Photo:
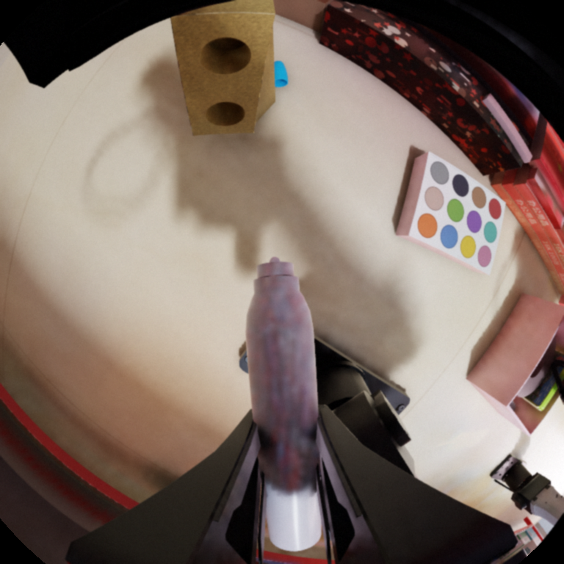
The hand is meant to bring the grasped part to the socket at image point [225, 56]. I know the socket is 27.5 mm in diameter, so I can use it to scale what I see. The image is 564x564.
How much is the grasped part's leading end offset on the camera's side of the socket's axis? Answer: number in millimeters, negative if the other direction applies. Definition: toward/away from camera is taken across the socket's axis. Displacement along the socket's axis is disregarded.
+4.0

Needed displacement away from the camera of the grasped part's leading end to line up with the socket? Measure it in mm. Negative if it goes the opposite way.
+4.0

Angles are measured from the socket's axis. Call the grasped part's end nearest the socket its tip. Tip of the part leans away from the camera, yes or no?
Yes

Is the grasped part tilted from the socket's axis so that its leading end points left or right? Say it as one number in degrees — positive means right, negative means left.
+1
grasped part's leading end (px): [274, 256]
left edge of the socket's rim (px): [199, 59]
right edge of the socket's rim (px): [251, 55]
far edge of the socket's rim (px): [226, 74]
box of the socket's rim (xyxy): [199, 37, 251, 74]
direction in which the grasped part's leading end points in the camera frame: [-0.07, -0.99, 0.13]
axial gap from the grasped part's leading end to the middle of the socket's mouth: 111.7 mm
